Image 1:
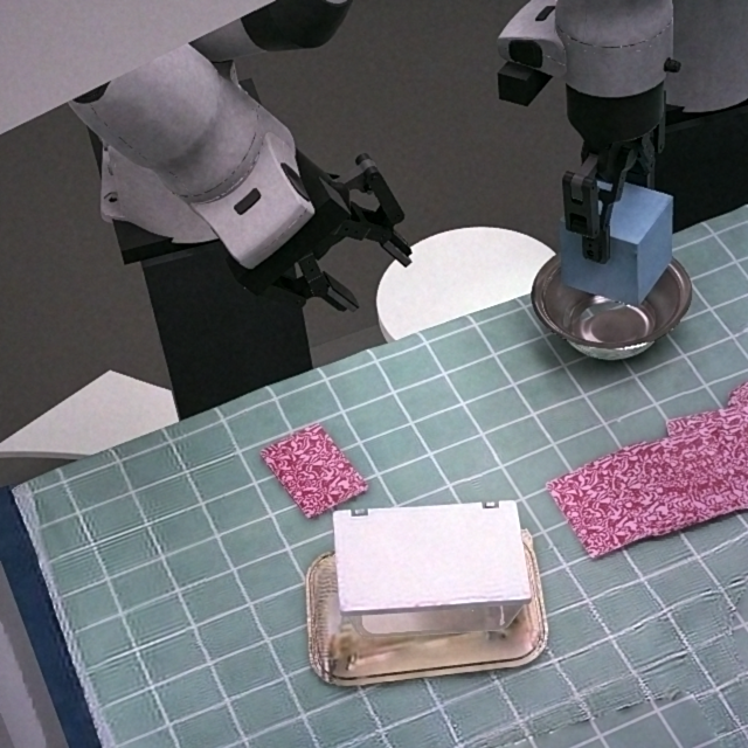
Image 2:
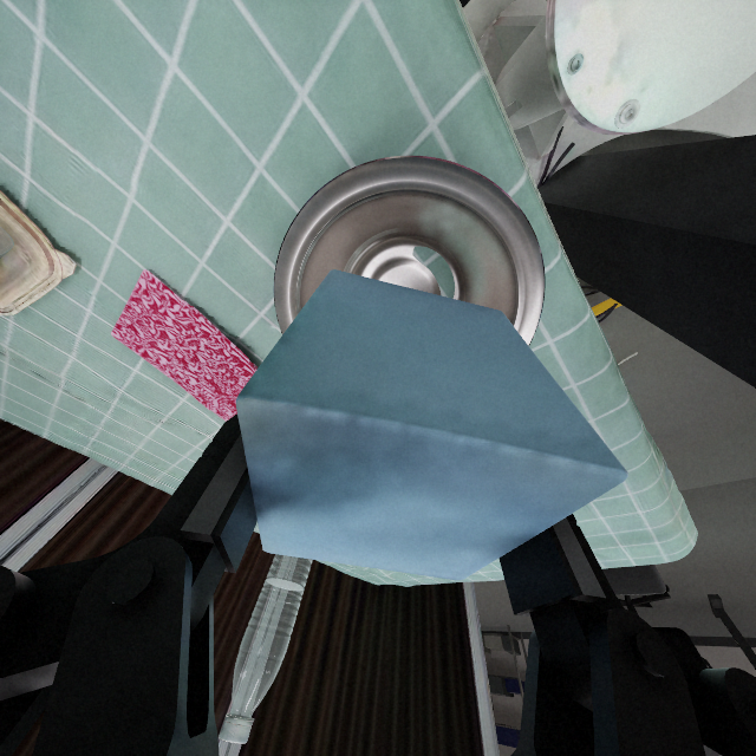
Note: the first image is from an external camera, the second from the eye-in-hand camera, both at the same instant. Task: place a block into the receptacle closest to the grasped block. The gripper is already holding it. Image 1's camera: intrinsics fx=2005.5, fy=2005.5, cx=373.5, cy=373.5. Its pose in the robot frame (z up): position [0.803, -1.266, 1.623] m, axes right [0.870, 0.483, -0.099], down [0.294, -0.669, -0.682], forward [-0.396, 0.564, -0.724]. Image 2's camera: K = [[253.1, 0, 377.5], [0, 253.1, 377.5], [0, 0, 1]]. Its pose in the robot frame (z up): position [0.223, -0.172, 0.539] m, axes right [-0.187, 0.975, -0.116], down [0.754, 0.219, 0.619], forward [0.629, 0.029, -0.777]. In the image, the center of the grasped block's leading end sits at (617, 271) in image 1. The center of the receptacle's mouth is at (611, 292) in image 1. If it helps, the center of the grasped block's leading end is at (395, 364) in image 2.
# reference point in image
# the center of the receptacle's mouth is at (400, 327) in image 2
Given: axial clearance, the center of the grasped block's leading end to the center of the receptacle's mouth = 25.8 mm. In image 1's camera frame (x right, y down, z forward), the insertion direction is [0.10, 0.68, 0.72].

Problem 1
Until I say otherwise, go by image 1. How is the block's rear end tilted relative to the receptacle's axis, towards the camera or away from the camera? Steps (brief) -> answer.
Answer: If it were straight, the block would be seen about 46° from end-on
It's seen about 49° from end-on
Its rear end leans 49 - 46 = 3° away from the camera, so its leading end points towards the camera
=> away

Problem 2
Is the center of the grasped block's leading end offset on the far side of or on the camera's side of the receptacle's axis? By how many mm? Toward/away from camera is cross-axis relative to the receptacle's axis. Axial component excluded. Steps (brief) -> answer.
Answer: Image 1: leading end at (617, 271), receptacle at (611, 292)
Image 2: leading end at (395, 364), receptacle at (400, 327)
Let g be the gap along the axis, d the offset away from image 1's camera, and s the offset to the right in image 1
s ≈ 5.3 mm
In image 1 it looks 17.0 mm out along the axis: 0.71 g + 0.7 d = 17.0
In image 2 it looks -0.5 mm across the axis (right is positive): 0.96 d + 0.28 s = -0.5
Solving: g = 26.0 mm, d = -2.1 mm
=> camera's side, 2.1 mm

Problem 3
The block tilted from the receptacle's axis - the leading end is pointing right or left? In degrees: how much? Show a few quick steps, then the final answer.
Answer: Leading end at (617, 271)
50 mm back along its center line: (617, 225)
If it were straight, that would be at (616, 227)
The difference has a component of 0.7 px right
At about 1.23 px/mm, that's 0.7 / 1.23 = 0.6 mm
Its rear end leans asin(0.6 / 50) = 1° that way, so its leading end points left
=> left, 1°

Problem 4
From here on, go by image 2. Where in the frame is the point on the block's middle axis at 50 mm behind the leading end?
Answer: (394, 460)

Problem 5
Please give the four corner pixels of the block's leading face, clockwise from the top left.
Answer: (329, 267), (506, 311), (438, 427), (316, 403)

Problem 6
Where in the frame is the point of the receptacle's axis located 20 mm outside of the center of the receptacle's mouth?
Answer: (398, 347)

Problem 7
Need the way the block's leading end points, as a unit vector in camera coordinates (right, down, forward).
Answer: [0.06, -0.62, 0.78]

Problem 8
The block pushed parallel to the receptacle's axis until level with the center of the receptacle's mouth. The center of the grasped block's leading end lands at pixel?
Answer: (398, 336)

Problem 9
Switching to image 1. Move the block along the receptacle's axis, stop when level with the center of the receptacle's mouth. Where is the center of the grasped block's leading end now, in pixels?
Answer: (617, 293)
